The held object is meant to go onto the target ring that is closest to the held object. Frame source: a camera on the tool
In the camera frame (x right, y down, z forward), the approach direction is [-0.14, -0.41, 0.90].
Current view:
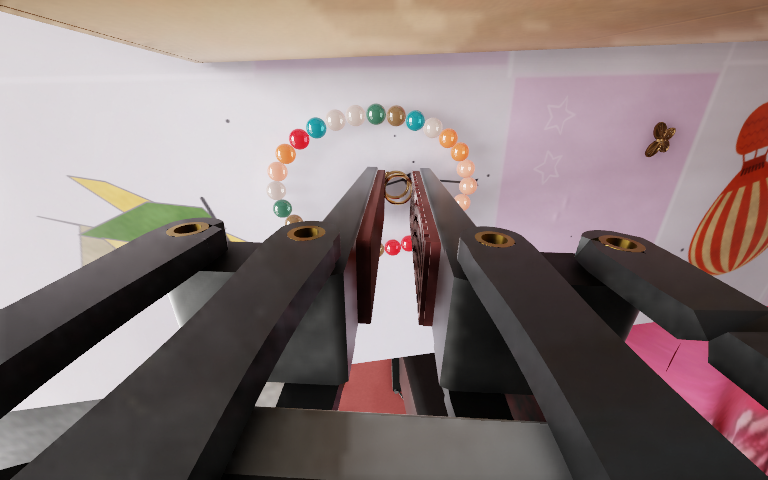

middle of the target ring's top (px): (395, 184)
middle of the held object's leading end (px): (398, 188)
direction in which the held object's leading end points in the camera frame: [0.04, -0.23, 0.97]
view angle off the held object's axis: 3 degrees
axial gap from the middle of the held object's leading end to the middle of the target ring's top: 6.8 mm
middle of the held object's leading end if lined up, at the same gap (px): (398, 188)
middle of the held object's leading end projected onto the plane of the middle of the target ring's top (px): (395, 184)

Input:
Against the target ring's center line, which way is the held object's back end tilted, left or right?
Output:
left
